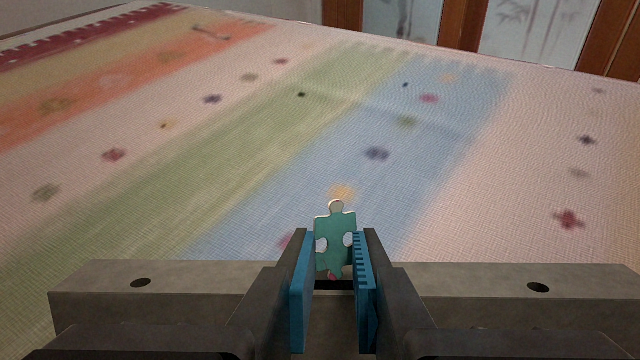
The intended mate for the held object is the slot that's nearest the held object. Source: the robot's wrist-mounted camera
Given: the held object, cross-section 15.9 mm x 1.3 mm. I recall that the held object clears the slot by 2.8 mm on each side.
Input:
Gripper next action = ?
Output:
Roll the held object 24.7 degrees clockwise, as seen from its tail end. Then slide it straight in.
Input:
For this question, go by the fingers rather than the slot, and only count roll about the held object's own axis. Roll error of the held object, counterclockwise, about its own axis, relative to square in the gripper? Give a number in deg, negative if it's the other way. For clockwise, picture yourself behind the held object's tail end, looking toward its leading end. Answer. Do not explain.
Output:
24.6
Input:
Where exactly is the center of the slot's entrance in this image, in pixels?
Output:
[334, 284]
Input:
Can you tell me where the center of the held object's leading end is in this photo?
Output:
[335, 279]
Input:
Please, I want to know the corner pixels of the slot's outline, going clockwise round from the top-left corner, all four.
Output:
[304, 279], [364, 280], [365, 290], [302, 289]
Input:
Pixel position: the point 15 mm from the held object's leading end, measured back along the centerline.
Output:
[335, 239]
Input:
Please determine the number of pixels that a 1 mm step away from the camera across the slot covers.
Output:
1.5
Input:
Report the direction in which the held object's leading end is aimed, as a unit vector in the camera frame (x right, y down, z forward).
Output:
[0.01, 0.97, 0.25]
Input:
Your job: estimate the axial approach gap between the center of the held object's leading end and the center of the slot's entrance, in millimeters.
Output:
2
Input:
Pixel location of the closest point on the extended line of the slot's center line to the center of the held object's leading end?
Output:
[334, 279]
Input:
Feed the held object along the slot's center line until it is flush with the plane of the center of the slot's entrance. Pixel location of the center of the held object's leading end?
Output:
[335, 284]
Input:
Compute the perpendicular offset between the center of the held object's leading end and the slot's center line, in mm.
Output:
0
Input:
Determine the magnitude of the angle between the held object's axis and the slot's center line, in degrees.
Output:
0.5
